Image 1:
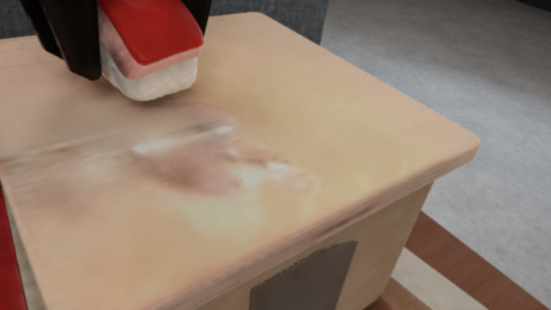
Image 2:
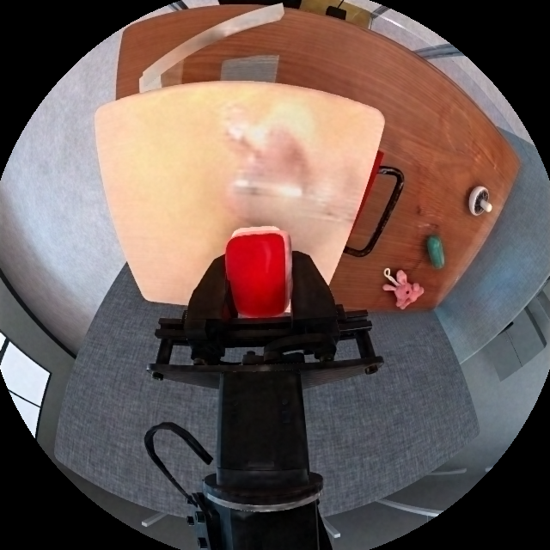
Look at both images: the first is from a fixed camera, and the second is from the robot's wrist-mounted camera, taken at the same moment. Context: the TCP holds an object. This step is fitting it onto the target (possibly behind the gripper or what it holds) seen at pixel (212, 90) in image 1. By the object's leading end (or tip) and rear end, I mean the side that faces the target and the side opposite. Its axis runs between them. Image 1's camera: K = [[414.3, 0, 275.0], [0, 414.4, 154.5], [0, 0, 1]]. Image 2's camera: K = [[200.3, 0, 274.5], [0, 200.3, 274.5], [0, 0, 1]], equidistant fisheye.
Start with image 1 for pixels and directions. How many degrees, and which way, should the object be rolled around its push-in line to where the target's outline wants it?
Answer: 8.8° clockwise.

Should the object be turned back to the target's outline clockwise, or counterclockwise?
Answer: clockwise

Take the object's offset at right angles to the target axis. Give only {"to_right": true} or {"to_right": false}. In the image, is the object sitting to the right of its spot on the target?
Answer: {"to_right": false}

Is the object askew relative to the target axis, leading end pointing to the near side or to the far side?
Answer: far side

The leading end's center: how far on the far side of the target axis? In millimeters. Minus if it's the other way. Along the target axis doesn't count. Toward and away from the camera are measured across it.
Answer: 7.1

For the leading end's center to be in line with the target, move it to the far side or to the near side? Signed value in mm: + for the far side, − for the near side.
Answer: -7.1

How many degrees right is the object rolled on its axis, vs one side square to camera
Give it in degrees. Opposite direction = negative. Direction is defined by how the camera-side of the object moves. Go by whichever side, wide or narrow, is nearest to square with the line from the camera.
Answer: 29.9
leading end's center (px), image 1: [134, 66]
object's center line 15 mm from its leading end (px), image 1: [133, 29]
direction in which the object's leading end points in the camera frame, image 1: [-0.18, 0.75, 0.63]
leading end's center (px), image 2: [259, 261]
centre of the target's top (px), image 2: [221, 226]
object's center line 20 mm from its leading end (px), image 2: [259, 283]
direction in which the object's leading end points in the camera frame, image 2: [-0.04, -0.62, 0.78]
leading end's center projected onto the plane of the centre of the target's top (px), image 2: [260, 255]
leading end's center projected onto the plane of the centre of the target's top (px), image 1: [135, 81]
